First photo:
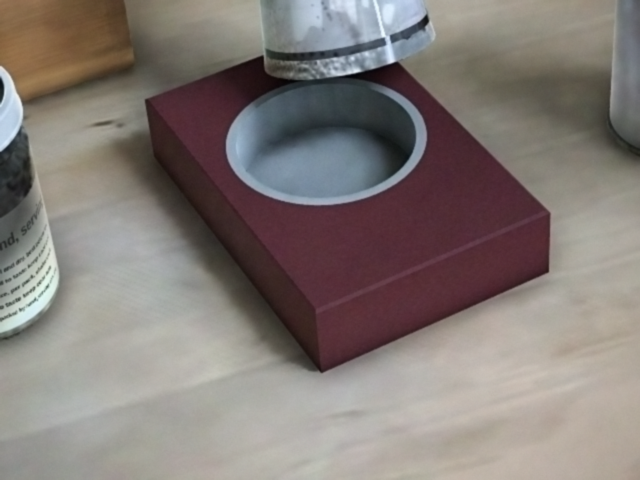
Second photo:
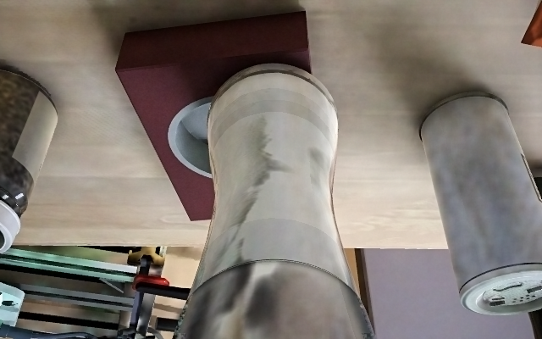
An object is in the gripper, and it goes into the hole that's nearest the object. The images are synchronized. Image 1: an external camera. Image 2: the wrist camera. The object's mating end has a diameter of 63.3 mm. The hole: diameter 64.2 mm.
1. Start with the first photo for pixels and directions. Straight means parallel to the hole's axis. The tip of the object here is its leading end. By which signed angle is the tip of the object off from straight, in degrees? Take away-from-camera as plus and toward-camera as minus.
-22°
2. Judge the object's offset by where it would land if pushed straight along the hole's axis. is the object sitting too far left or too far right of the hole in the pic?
too far right
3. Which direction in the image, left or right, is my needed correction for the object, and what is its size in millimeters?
Left, 11 mm
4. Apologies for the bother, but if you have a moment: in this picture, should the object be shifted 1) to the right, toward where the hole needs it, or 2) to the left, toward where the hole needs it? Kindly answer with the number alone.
2
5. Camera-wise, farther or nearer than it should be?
Farther
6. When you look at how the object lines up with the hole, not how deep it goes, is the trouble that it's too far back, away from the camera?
Yes
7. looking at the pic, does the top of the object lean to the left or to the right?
left
